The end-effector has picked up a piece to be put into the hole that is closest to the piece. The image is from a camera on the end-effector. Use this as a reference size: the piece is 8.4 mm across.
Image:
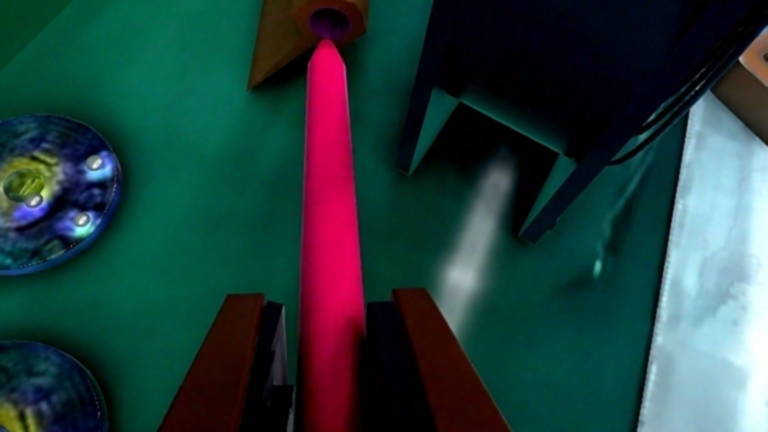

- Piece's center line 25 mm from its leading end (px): [327, 99]
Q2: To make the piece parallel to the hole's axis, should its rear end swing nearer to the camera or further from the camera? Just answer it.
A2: Further
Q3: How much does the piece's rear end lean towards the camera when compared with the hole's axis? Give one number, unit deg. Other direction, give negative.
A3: 23.9
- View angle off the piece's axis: 24.0°
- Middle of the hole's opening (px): [329, 23]
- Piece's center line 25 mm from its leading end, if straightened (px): [316, 135]
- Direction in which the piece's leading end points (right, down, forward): [-0.09, -0.66, 0.75]
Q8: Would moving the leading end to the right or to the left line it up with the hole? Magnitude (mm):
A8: 0.3 mm right
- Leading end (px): [326, 47]
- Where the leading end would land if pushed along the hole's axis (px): [326, 41]
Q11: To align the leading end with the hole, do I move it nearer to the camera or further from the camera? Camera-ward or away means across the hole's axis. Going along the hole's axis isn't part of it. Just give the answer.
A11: Nearer
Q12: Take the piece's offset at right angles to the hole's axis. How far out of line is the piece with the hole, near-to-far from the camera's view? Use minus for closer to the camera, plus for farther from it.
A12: +5.8 mm
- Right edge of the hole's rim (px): [350, 26]
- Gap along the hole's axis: 1.7 mm
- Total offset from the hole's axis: 5.8 mm
